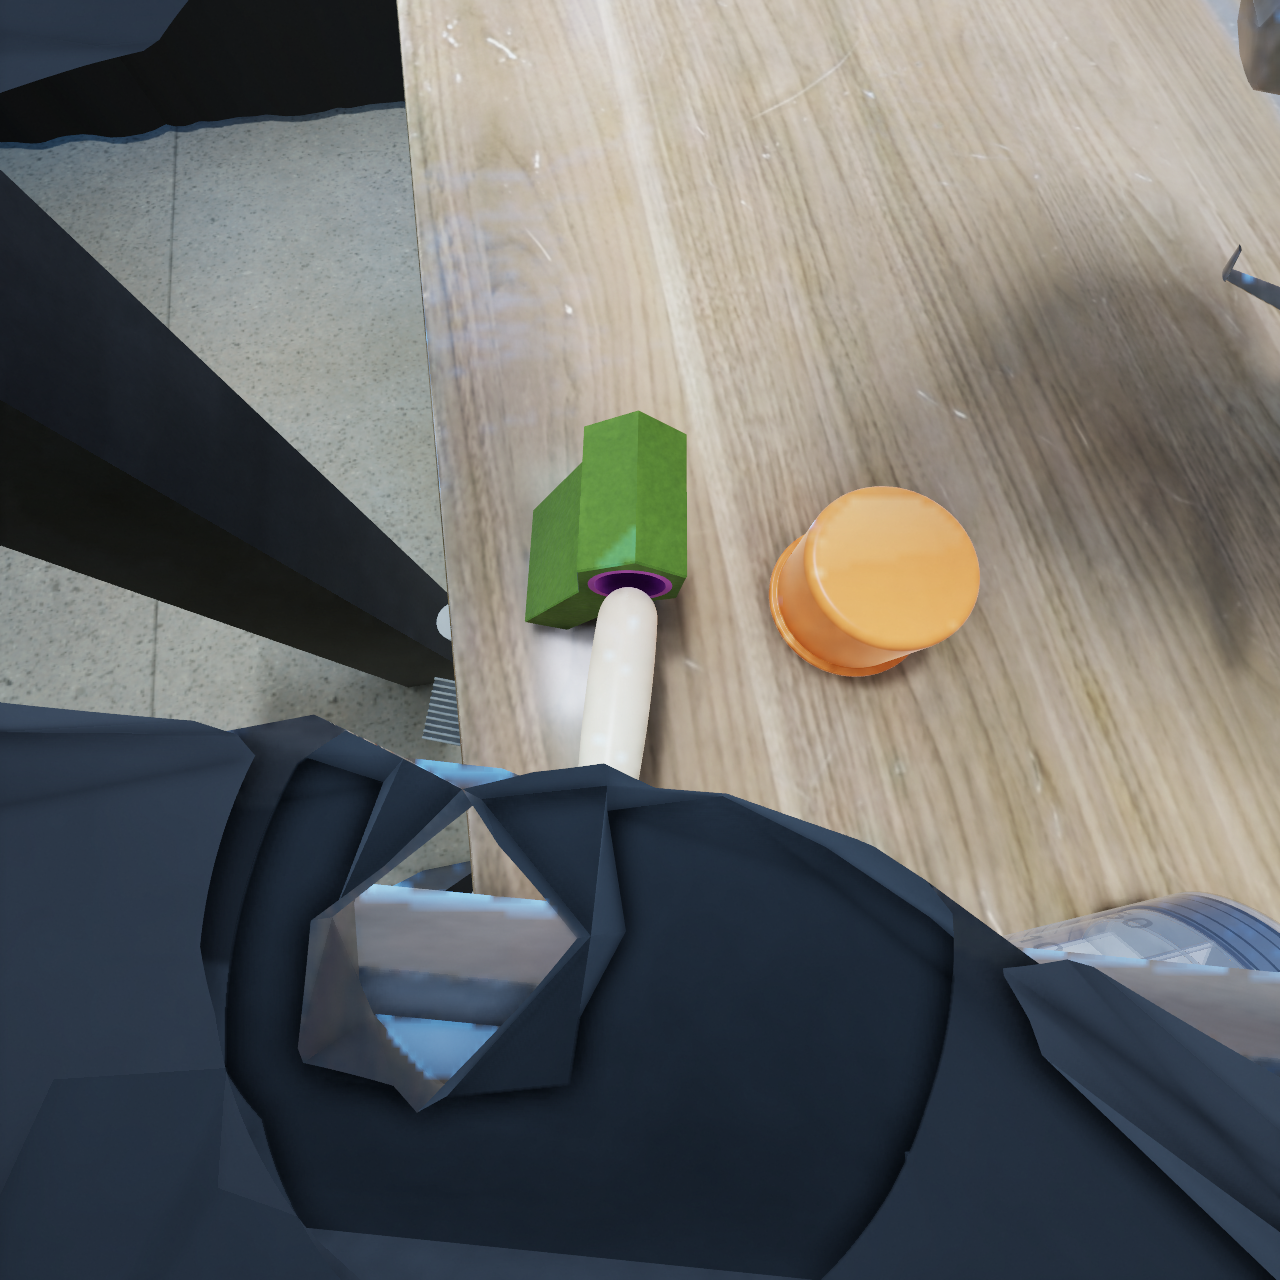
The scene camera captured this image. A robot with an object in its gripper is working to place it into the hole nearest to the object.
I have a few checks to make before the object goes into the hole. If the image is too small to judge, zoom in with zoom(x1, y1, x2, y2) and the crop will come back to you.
zoom(480, 470, 760, 750)
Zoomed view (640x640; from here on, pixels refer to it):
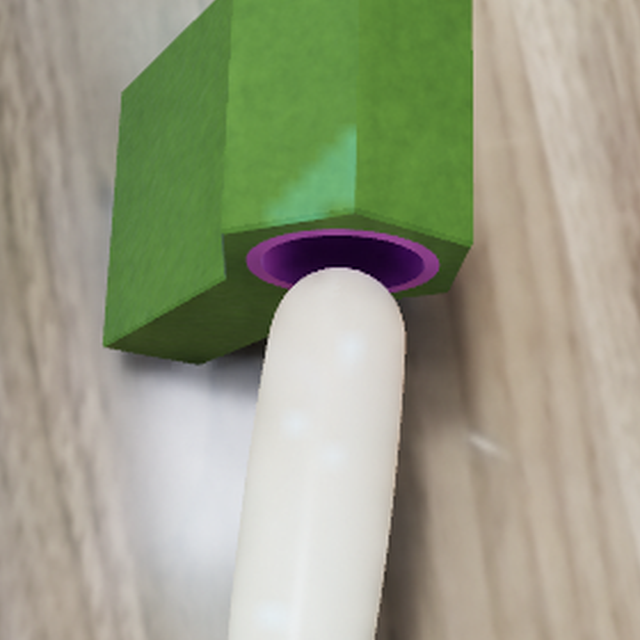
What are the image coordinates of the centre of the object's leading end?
(345, 279)
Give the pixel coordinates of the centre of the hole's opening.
(342, 265)
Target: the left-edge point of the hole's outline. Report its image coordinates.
(260, 263)
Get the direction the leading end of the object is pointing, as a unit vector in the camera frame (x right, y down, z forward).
[0.09, -0.88, 0.47]
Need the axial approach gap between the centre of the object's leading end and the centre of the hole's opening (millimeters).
2 mm
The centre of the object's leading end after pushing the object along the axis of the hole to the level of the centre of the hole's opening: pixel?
(345, 265)
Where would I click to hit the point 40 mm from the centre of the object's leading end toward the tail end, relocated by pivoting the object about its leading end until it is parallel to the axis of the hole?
(337, 608)
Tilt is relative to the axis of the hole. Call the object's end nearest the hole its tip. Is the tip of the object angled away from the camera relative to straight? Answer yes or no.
yes
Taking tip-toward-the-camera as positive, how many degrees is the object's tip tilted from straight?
-14.0 degrees
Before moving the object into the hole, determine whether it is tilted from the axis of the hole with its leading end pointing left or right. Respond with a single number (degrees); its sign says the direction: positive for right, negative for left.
4.8
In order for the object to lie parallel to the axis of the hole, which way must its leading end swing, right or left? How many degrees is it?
Left, 4.8°
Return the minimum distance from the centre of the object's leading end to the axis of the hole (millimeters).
0 mm
